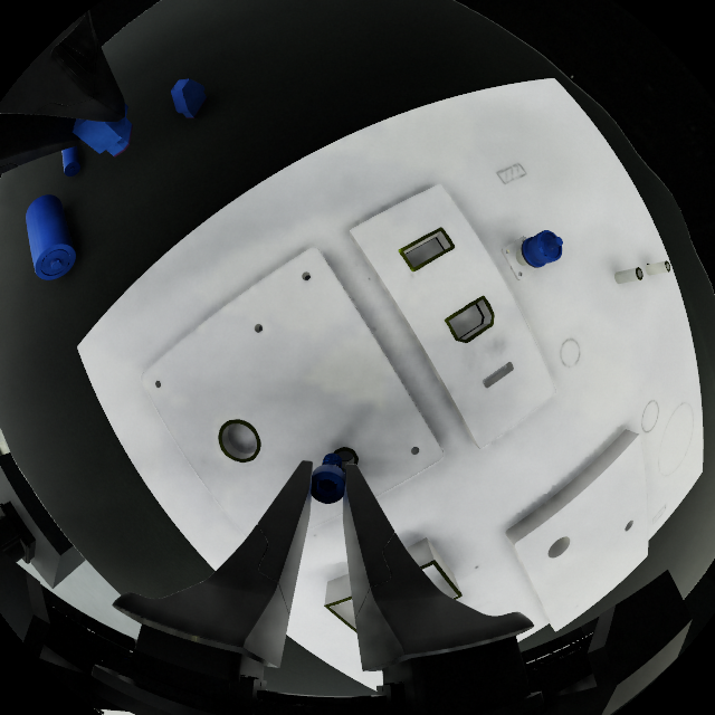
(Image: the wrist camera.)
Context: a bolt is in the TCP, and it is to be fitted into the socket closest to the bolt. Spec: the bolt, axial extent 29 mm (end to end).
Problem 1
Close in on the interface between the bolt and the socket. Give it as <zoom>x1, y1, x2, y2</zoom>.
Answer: <zoom>270, 400, 390, 520</zoom>
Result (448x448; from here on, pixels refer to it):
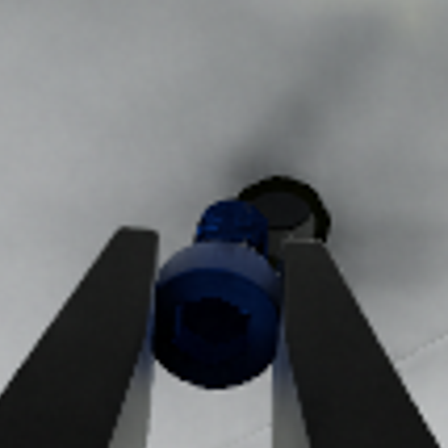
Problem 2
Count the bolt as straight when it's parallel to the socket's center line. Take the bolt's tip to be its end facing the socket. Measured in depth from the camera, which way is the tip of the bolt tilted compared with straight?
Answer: Away from the camera
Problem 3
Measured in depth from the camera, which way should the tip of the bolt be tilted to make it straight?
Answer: Toward the camera
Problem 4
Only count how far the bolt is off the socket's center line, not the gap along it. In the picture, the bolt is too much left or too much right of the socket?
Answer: Too much left
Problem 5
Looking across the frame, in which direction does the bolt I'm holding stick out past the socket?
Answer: To the left.
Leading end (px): [233, 230]
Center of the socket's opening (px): [278, 225]
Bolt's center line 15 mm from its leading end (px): [223, 278]
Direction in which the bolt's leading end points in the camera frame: [-0.01, 0.00, 1.00]
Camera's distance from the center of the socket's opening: 13.7 cm
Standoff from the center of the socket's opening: 0.0045 m
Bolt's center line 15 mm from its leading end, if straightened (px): [222, 287]
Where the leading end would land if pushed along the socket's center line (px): [236, 215]
